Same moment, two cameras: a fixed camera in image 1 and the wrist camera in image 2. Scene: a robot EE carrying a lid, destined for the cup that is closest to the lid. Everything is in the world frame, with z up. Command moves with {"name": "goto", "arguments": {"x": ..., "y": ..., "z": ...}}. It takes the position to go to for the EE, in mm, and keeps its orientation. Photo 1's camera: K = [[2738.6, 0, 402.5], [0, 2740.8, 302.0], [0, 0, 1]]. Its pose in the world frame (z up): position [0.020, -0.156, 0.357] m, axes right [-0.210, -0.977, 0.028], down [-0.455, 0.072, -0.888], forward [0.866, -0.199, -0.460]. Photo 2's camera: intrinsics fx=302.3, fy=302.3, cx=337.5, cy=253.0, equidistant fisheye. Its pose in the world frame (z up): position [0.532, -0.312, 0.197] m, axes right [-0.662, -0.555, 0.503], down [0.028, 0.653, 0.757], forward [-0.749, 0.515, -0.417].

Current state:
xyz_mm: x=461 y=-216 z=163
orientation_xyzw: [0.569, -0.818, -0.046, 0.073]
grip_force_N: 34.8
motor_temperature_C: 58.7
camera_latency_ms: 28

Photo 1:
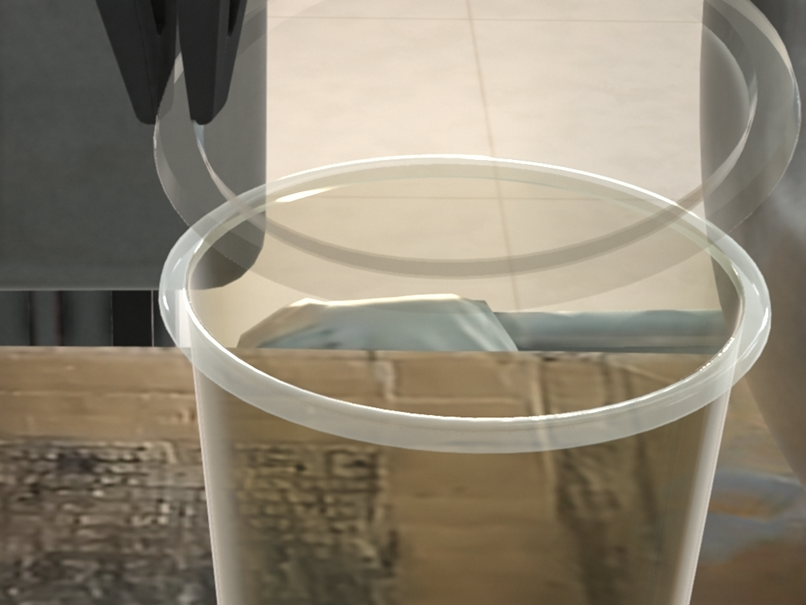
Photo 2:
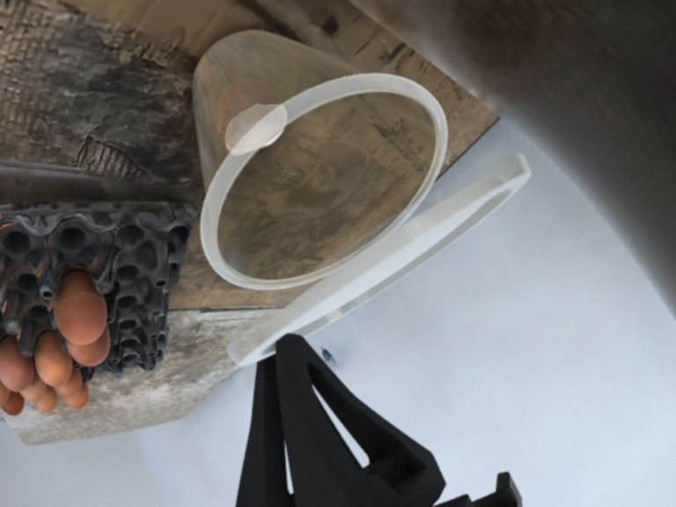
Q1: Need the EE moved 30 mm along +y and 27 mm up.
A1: {"name": "goto", "arguments": {"x": 461, "y": -186, "z": 190}}
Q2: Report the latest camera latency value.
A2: 28 ms
